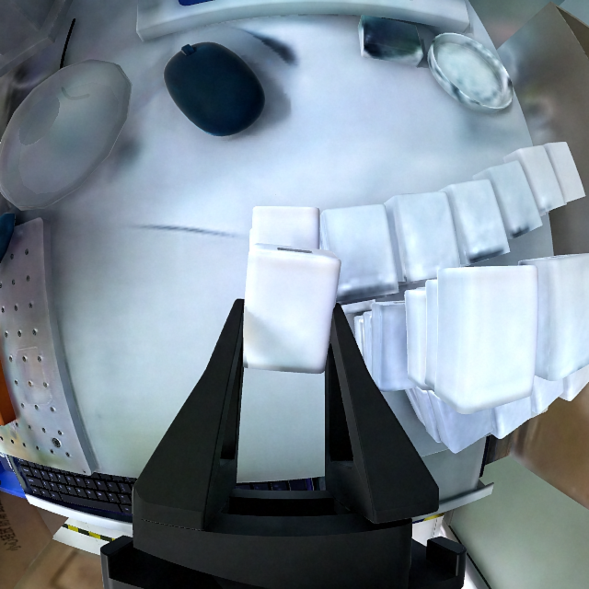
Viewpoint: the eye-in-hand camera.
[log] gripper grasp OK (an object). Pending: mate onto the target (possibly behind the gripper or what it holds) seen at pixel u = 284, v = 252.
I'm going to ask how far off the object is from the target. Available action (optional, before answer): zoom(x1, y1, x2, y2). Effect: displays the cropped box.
zoom(90, 110, 410, 430)
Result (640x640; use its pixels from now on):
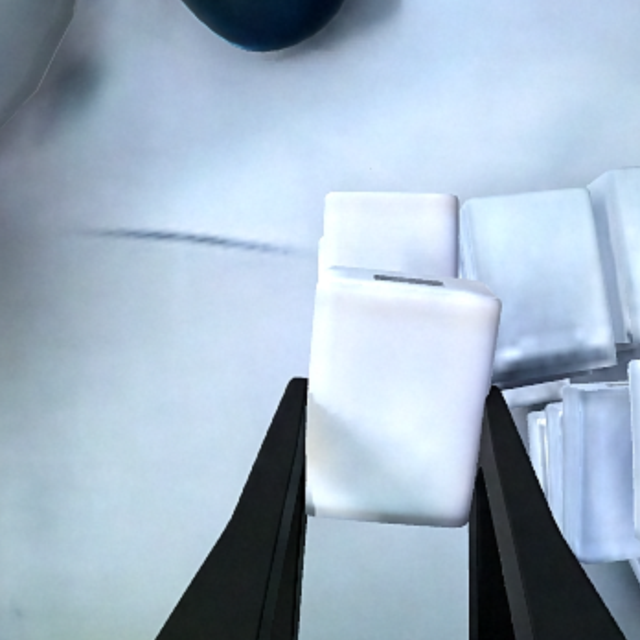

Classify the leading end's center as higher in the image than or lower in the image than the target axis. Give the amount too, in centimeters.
Lower, 2.07 cm

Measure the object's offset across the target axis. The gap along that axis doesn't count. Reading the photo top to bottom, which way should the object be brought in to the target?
Toward the top

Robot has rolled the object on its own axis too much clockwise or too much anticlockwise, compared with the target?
clockwise

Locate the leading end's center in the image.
(394, 376)

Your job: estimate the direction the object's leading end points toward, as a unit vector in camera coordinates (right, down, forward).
[-0.04, -0.32, 0.95]

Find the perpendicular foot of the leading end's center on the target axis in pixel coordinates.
(388, 280)

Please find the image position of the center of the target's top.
(388, 285)

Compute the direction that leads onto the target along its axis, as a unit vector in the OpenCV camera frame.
[-0.03, -0.05, 1.00]

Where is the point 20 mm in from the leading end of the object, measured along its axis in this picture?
(397, 411)

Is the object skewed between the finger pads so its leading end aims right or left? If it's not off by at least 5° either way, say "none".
none

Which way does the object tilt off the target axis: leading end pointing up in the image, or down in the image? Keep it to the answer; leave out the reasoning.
Up

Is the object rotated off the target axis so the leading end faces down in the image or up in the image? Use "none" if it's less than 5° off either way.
Up

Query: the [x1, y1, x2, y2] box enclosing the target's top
[323, 192, 455, 381]

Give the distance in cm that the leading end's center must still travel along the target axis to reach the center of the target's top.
Hard to tell from nearly end-on: about 0.20 to 1.80 cm. A side view would help.

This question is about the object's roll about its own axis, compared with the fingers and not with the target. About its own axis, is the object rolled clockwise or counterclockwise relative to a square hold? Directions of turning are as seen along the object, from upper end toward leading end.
Clockwise

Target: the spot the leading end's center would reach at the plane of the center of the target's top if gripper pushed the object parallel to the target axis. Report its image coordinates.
(394, 372)
